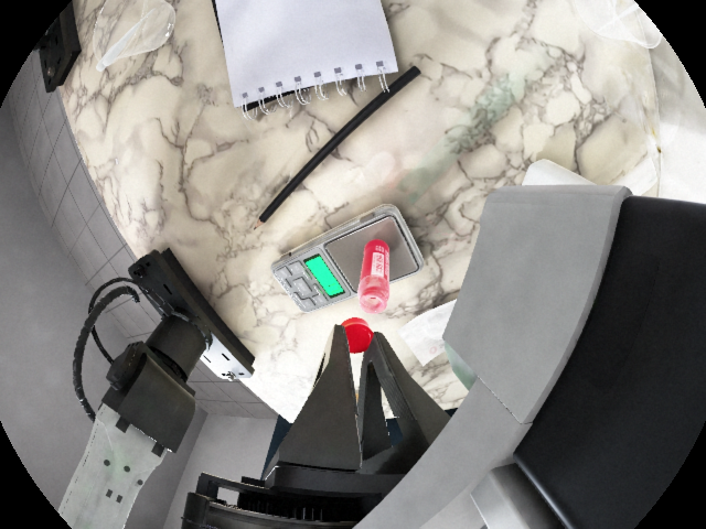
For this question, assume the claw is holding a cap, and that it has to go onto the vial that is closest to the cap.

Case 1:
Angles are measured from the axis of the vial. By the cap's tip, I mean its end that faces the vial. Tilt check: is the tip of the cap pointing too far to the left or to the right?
left

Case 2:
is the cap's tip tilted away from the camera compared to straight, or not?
yes

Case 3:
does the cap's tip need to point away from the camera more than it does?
no

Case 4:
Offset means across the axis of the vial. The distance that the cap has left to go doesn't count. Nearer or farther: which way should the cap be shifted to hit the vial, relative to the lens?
Nearer

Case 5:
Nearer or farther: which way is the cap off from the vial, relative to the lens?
Farther

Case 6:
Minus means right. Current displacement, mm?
8 mm

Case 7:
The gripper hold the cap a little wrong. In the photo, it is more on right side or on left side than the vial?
Left side
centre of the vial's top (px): [372, 304]
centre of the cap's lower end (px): [354, 329]
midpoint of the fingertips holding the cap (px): [355, 335]
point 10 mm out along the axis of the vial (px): [371, 316]
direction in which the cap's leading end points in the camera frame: [-0.09, -0.34, 0.94]
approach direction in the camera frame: [0.11, -0.54, 0.83]
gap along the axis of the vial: 16 mm
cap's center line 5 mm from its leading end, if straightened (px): [353, 337]
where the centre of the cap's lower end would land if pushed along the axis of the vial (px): [357, 309]
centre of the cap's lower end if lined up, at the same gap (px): [371, 325]
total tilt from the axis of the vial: 17 degrees
